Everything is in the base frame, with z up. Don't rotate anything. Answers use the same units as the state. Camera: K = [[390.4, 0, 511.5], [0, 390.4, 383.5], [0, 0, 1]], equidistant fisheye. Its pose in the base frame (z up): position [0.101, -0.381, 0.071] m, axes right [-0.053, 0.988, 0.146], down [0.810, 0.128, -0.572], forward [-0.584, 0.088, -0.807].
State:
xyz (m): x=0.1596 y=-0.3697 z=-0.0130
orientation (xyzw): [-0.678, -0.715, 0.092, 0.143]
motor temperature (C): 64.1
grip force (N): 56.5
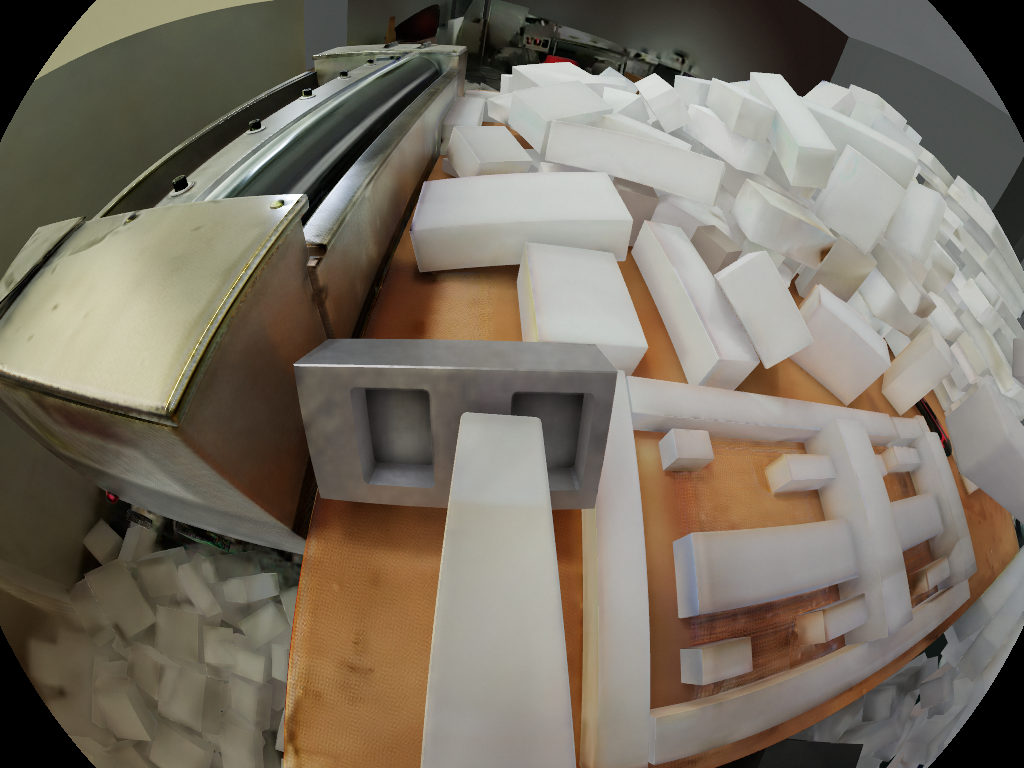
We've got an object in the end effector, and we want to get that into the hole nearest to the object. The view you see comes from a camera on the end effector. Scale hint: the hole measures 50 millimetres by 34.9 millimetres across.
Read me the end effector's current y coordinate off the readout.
-0.3697 m

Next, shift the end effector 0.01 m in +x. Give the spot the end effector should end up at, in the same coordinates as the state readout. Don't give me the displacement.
x=0.1696 y=-0.3697 z=-0.0130

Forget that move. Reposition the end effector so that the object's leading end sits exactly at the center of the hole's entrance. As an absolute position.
x=0.1479 y=-0.3469 z=-0.0200

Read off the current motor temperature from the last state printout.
64.1 C
